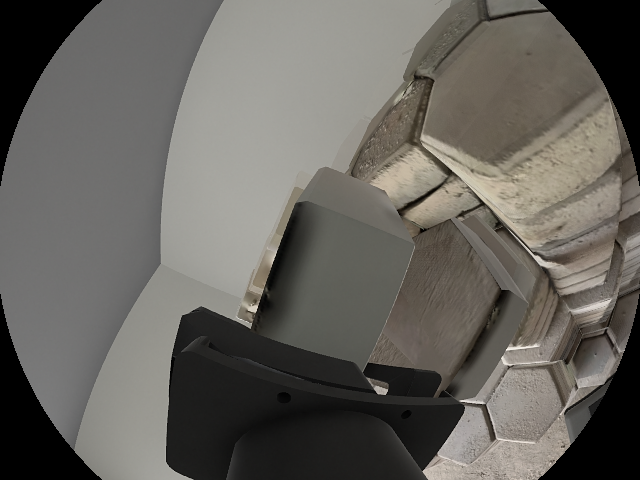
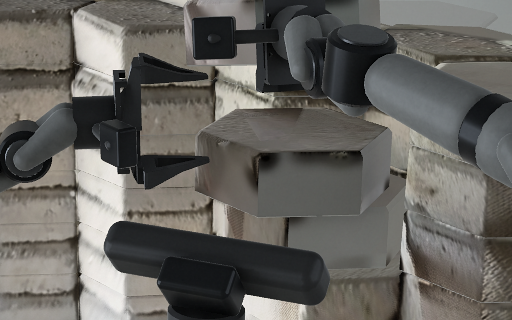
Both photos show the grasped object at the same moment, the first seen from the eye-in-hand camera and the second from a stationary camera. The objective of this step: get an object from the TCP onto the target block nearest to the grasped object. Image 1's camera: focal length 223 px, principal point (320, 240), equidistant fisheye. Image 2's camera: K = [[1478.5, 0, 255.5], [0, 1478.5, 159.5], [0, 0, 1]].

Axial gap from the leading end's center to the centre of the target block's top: 77.3 mm
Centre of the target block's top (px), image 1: (412, 306)

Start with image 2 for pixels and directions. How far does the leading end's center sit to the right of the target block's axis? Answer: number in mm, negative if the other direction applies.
-13.8

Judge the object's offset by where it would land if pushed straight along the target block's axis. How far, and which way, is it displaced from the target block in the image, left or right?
13.8 mm left
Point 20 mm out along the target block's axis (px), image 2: (295, 111)
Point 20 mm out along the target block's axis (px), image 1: (400, 302)
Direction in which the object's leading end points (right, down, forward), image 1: [0.93, 0.35, 0.07]
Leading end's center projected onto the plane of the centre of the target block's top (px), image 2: (283, 127)
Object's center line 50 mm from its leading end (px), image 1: (301, 280)
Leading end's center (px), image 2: (285, 60)

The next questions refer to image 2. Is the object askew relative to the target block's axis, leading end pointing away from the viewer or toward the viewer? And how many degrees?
Toward, 11°
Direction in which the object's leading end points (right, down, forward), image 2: [0.05, 0.99, 0.10]
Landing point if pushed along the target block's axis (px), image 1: (404, 313)
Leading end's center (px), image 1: (349, 296)

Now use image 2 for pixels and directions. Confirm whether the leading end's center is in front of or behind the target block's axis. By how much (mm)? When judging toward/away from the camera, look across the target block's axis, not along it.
Behind, 5.0 mm

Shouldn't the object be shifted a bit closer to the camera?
Yes

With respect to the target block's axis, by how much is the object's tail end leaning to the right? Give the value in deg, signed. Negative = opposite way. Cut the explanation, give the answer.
-5

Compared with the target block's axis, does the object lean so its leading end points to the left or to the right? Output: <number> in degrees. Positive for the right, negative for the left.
+5
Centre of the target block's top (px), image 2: (295, 128)

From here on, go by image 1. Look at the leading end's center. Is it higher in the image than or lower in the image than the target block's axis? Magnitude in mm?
Lower, 10.5 mm

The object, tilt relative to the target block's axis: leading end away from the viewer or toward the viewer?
Toward
